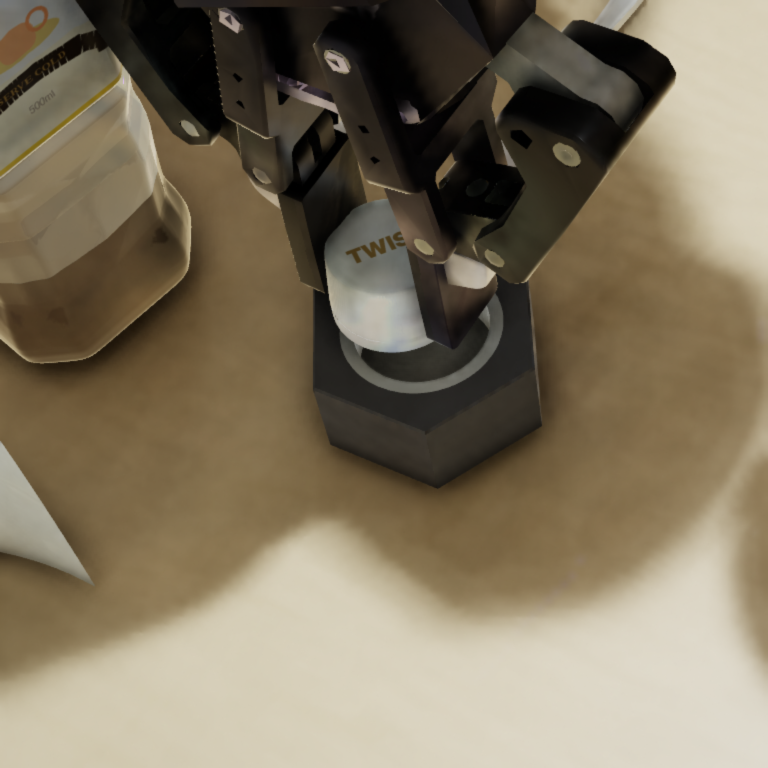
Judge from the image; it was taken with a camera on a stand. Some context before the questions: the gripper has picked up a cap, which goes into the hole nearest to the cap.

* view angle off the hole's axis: 35 degrees
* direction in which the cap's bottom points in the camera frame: [0.11, 0.56, 0.82]
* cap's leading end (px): [397, 300]
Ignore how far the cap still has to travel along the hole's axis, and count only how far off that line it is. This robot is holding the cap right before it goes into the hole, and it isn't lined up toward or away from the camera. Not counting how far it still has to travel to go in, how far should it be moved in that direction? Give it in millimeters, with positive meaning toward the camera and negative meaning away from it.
+6.4 mm
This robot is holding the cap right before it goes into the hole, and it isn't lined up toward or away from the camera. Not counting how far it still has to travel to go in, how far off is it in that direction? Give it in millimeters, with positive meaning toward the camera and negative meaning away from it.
-6.4 mm
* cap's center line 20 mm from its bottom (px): [388, 248]
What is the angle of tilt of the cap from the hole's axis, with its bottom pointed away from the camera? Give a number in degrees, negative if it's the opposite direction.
-1
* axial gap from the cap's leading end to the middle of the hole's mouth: 3.6 mm
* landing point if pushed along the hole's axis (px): [399, 308]
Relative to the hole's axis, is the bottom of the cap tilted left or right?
left
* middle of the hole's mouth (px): [421, 325]
